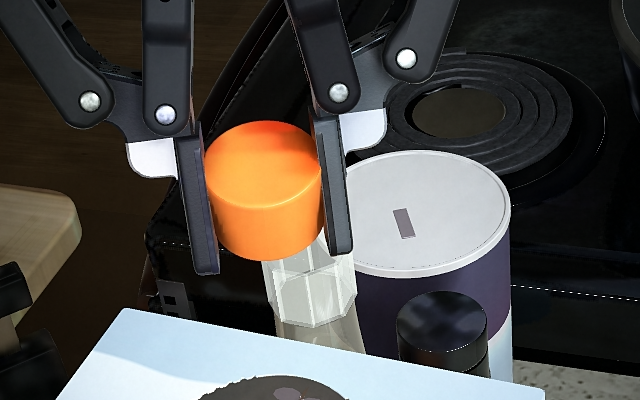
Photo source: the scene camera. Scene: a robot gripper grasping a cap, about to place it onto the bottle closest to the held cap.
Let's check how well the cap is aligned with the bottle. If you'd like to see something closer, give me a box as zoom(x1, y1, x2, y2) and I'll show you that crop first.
zoom(140, 60, 410, 330)
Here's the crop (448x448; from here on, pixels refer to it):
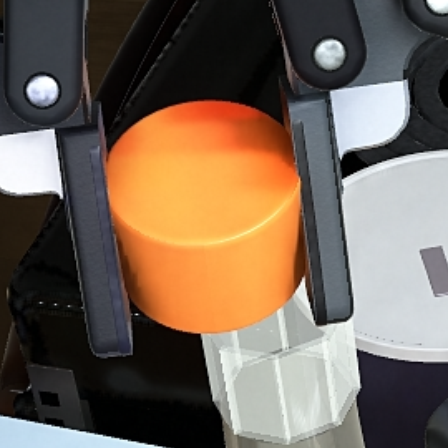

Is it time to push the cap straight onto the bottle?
Not yet. Swing the cap's top 12° away from the viewer, pivoting on its leading end. Move the cap 9 mm to the right and 2 mm away from the viewer. Then slide it straight on.

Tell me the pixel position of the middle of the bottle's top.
[273, 310]

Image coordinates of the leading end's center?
[214, 263]

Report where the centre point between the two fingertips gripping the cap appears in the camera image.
[222, 324]

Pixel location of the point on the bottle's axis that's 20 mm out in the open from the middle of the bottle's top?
[259, 215]

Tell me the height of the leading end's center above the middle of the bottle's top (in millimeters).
13

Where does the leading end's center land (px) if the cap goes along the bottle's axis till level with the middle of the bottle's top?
[224, 325]

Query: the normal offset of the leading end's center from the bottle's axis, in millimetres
9
